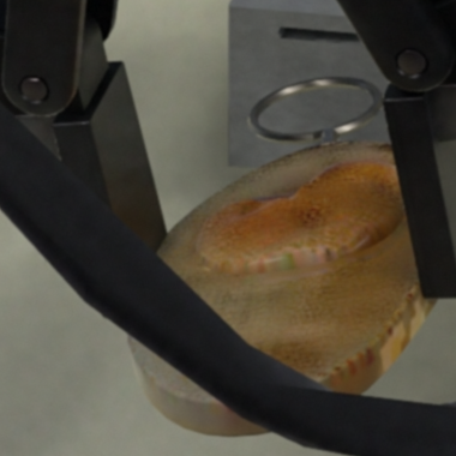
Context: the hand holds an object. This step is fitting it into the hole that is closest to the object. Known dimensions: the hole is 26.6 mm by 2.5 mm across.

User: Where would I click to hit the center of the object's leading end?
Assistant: (326, 80)
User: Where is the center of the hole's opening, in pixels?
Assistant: (344, 38)
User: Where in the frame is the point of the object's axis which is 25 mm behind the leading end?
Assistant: (304, 138)
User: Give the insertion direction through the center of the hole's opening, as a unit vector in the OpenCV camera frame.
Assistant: [0.27, -0.38, 0.88]
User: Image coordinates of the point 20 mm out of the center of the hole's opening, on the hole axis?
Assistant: (326, 79)
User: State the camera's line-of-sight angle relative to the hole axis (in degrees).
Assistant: 25
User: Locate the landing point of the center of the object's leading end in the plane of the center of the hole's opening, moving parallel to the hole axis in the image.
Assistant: (338, 53)
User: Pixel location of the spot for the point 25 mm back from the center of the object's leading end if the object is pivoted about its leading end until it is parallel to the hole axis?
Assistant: (302, 135)
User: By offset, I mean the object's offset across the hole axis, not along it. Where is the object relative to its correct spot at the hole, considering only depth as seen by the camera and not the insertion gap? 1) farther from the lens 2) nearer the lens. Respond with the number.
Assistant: 1
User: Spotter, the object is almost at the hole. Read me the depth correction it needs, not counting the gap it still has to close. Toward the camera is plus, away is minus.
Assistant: +3.5 mm
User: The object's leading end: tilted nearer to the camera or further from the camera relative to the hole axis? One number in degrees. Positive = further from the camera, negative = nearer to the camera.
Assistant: -1
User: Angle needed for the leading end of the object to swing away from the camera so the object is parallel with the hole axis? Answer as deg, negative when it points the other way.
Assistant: +1
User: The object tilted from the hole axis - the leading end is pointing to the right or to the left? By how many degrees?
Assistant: 1 degree left
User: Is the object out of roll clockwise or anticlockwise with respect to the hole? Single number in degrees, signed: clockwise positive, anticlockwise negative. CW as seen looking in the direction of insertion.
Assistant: -11
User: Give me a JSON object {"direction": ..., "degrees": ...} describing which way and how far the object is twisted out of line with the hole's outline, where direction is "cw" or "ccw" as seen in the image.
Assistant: {"direction": "ccw", "degrees": 11}
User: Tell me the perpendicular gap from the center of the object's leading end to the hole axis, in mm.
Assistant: 3.5
